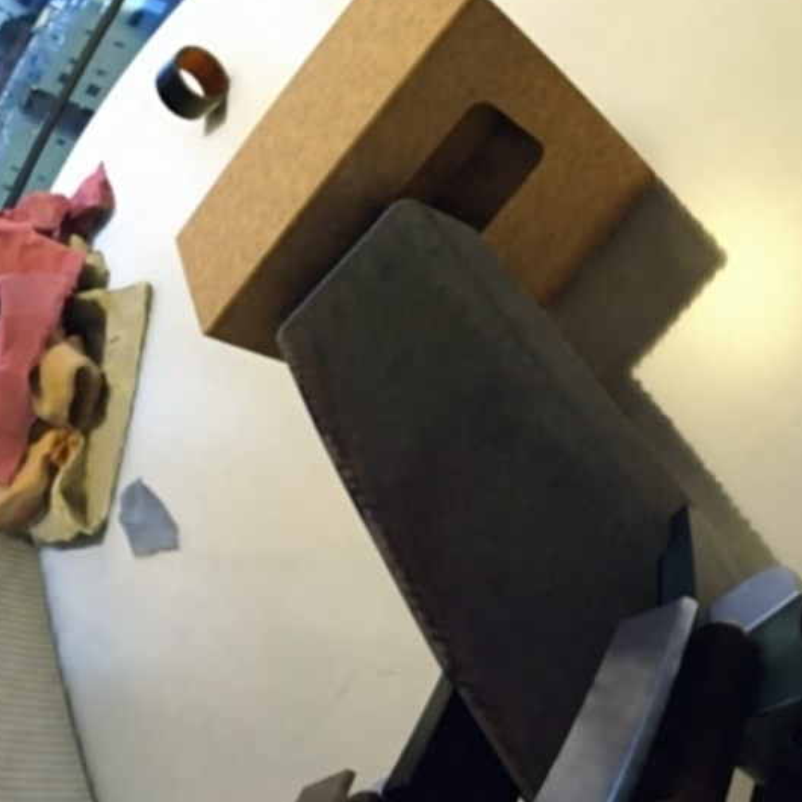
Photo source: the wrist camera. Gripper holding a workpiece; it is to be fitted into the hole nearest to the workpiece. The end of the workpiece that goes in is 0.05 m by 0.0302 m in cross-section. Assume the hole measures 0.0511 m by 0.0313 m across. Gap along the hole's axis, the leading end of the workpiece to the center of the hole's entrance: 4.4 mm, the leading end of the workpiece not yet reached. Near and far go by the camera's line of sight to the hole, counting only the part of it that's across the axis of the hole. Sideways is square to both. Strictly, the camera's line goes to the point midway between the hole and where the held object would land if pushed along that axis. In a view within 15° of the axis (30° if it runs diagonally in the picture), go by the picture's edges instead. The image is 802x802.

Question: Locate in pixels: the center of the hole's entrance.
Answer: x=452, y=202

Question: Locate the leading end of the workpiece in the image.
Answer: x=370, y=278

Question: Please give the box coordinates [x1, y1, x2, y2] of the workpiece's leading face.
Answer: [271, 189, 466, 349]

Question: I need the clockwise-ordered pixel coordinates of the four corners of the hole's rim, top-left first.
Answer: x=480, y=90, x=550, y=150, x=427, y=296, x=344, y=258

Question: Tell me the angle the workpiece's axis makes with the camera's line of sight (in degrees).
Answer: 53°

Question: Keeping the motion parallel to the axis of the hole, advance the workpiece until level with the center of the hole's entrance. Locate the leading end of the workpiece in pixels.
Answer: x=363, y=267

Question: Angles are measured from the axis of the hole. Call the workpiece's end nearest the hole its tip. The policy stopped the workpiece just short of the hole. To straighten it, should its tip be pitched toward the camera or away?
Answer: Its tip should be pitched away from the camera.

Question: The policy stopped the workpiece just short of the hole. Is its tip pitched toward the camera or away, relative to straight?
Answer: Its tip is pitched toward the camera.

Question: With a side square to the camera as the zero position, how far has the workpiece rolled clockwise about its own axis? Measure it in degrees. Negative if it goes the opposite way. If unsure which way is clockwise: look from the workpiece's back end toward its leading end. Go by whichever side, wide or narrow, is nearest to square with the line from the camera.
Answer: -27
